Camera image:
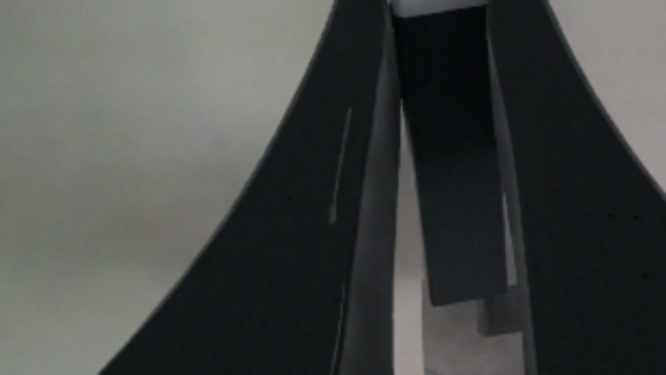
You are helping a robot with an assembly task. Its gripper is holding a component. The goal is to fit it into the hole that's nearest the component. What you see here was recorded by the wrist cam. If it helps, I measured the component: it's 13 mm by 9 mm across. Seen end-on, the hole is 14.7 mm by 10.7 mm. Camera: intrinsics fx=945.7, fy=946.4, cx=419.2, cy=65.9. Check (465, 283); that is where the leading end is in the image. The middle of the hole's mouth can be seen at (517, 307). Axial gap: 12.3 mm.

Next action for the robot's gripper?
Tilt the component's tail end 6 degrees left, pivoting on its leading end. Roll it 8 degrees clockwise, as seen from its tail end. Shift the component 7.6 mm right and 3.2 mm away from the camera. Then slide it straight in.
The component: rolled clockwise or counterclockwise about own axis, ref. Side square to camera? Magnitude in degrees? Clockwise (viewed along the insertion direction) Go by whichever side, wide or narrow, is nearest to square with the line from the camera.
Counterclockwise, 8 degrees
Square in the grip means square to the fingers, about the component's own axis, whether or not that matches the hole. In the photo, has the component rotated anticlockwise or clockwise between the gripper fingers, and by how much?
It has rotated 11° anticlockwise between the fingers.
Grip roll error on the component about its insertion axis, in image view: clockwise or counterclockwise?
counterclockwise
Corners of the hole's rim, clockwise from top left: (474, 290), (555, 277), (563, 325), (478, 338)
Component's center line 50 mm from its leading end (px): (443, 31)
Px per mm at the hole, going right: 5.7
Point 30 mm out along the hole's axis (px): (490, 181)
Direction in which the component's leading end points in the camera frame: [0.09, 0.81, 0.58]
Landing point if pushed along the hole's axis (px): (478, 331)
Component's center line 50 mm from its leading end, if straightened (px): (401, 34)
